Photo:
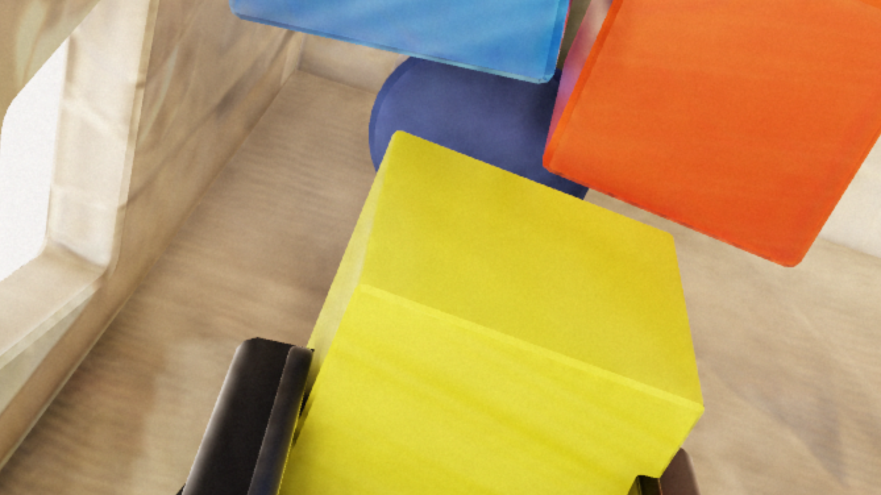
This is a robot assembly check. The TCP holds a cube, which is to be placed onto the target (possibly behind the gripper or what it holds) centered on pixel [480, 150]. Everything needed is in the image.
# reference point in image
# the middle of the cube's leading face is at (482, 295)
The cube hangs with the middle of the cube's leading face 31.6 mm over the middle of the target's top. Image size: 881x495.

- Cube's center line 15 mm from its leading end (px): (474, 386)
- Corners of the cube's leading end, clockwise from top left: (395, 126), (675, 233), (554, 438), (303, 352)
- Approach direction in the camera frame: [0.14, -0.53, 0.84]
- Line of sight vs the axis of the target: 27.3 deg
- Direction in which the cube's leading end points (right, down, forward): [0.05, -0.55, 0.83]
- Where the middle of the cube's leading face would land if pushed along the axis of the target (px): (519, 158)
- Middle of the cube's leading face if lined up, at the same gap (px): (435, 285)

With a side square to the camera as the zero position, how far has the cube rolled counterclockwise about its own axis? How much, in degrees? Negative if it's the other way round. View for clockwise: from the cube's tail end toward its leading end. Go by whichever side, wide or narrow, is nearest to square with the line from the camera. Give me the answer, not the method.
-18.2

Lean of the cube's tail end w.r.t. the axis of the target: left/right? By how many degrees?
5.9 deg right

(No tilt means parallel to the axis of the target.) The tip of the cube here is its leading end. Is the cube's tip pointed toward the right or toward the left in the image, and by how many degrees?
Toward the left, 5.9°
